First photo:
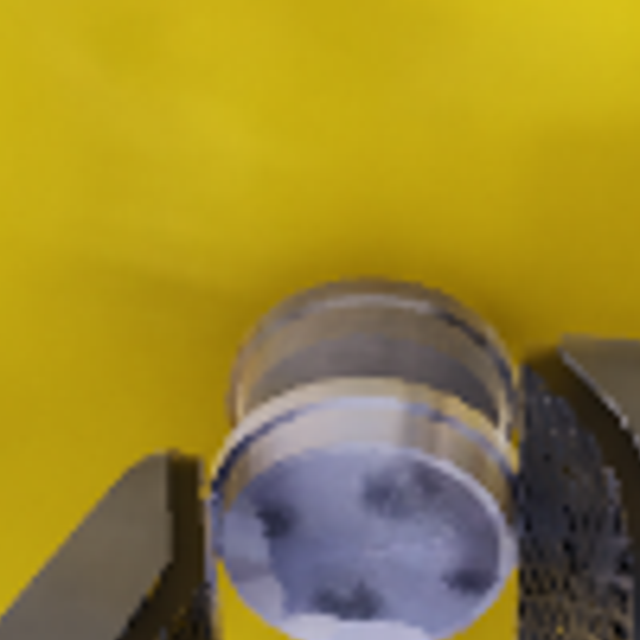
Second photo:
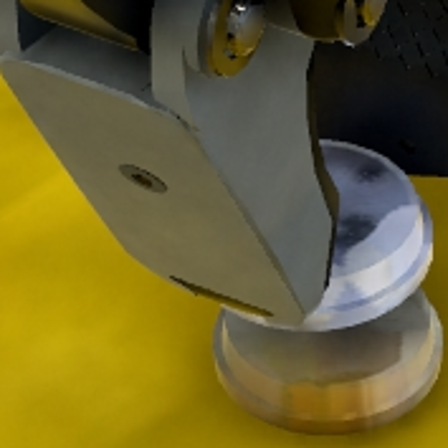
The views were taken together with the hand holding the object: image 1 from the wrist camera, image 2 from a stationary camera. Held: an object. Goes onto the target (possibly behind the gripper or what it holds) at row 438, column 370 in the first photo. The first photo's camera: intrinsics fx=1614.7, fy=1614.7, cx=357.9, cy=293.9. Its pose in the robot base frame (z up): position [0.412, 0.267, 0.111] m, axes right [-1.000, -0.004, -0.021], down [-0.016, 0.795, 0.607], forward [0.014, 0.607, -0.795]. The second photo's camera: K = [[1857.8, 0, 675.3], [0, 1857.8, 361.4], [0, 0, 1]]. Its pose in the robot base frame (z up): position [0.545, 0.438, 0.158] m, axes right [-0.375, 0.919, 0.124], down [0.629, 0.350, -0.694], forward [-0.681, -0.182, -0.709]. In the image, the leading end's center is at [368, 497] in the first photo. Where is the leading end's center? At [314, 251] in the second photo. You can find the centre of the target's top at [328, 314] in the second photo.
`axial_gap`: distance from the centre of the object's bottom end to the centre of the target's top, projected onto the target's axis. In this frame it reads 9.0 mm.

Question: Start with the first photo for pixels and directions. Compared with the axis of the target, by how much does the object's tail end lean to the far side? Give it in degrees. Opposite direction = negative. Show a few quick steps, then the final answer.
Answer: Leading end at [368, 497]
10 mm back along its center line: [364, 585]
If it were straight, that would be at [366, 588]
The difference has a component of 3.1 px to the near side
At about 8.89 px/mm, that's 3.1 / 8.89 = 0.3 mm
Its tail end leans asin(0.3 / 10) = 2° that way, so its leading end points to the far side
Final answer: -2
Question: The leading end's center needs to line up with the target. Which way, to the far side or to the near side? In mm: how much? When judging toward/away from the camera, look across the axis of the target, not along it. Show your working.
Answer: The first photo: leading end at [368, 497], target at [370, 438]
The second photo: leading end at [314, 251], target at [328, 314]
Let g be the gap along the axis, d the offset away from the first photo's camera, and s the offset to the right in the first photo
s ≈ -0.1 mm
In the first photo it looks 4.8 mm out along the axis: 0.67 g + 0.74 d = 4.8
In the second photo it looks 6.9 mm out along the axis: 0.71 g - 0.36 d + 0.61 s = 6.9
Solving: g = 9.0 mm, d = -1.6 mm
Final answer: 1.6 mm to the far side
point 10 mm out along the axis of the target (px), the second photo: [327, 249]
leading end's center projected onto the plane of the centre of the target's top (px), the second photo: [315, 309]
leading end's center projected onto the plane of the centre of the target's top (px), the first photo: [370, 423]
